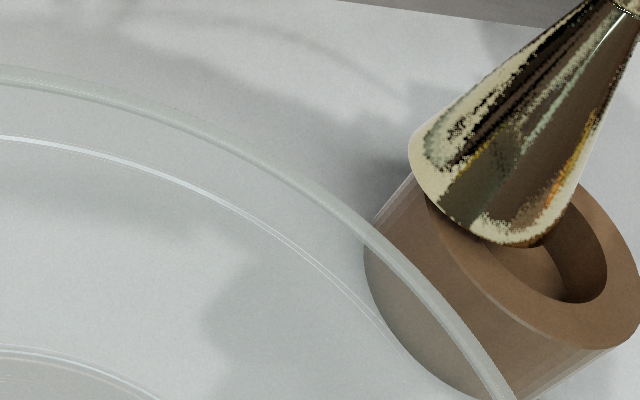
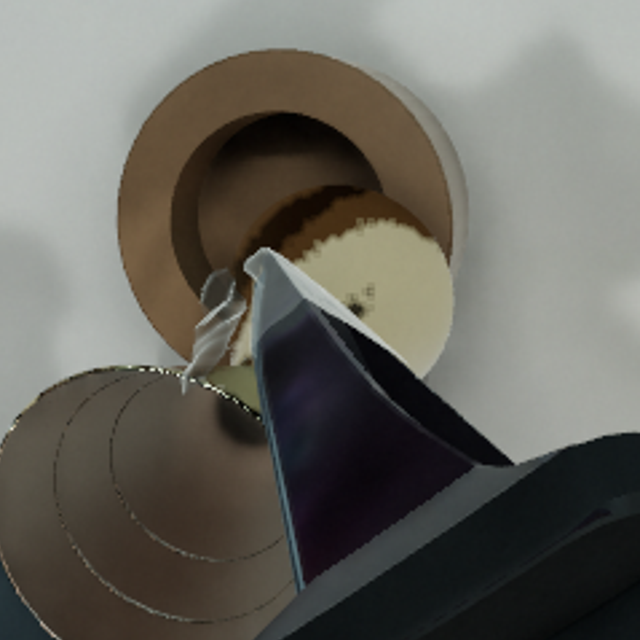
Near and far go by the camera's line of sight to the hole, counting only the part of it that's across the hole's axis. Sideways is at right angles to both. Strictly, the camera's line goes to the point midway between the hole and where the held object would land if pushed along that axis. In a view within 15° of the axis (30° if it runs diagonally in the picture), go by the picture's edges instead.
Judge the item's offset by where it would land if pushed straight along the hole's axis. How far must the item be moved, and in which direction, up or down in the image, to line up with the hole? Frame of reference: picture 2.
21 mm up
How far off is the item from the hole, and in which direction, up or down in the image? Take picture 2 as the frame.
21 mm down
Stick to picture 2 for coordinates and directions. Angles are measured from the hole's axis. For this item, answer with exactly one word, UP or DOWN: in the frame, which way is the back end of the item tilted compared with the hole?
DOWN
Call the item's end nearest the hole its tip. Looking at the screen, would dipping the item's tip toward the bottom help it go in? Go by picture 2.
Yes
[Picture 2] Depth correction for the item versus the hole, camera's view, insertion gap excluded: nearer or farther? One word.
farther
